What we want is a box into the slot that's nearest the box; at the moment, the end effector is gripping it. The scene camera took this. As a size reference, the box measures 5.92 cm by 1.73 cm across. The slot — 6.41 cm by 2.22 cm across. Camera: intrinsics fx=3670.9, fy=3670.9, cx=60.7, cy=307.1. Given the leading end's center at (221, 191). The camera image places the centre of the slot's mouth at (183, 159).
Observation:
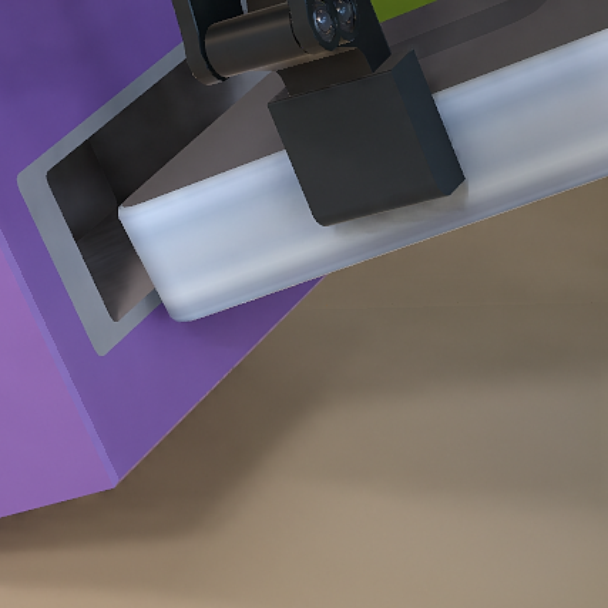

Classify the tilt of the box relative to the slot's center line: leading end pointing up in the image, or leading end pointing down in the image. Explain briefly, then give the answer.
Leading end at (221, 191)
50 mm back along its center line: (523, 79)
If it were straight, that would be at (531, 95)
The difference has a component of 17.4 px up in the image
At about 7.64 px/mm, that's 17.4 / 7.64 = 2.3 mm
Its tail end leans asin(2.3 / 50) = 3° that way, so its leading end points down in the image
Answer: down

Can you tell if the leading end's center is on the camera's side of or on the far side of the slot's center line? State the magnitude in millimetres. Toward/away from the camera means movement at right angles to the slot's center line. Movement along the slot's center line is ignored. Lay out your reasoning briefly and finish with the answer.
Leading end at (221, 191), slot at (183, 159)
Gap along the axis ≈ 0.9 mm
Pushed straight in, it lands at (216, 193)
Its miss has a component of 20.3 px away from the camera
Scale that way ≈ 3.84 px/mm
Offset = 20.3 / 3.84 = 5.3 mm
Answer: far side, 5.3 mm

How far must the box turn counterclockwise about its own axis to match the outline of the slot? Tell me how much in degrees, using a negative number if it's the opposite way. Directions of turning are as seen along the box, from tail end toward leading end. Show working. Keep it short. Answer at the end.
Across its leading end, its midline runs from (193, 137) to (249, 246)
Matched to the slot, that would run from (193, 136) to (249, 246)
So it's rolled about 0°
Answer: 0

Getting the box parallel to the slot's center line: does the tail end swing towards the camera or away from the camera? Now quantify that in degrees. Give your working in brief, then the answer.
If it were straight, the box would be seen about 58° from end-on
It's seen about 57° from end-on
Its tail end leans 58 - 57 = 1° towards the camera, so its leading end points away from the camera
Answer: away, 1°

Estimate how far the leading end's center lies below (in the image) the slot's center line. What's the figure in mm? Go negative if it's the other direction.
5.9

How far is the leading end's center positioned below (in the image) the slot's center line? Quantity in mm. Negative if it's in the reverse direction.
5.9
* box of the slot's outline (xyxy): [43, 7, 309, 325]
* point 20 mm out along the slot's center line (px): (303, 120)
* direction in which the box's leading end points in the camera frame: [-0.77, 0.28, 0.58]
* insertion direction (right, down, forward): [-0.79, 0.23, 0.57]
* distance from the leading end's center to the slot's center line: 7.9 mm
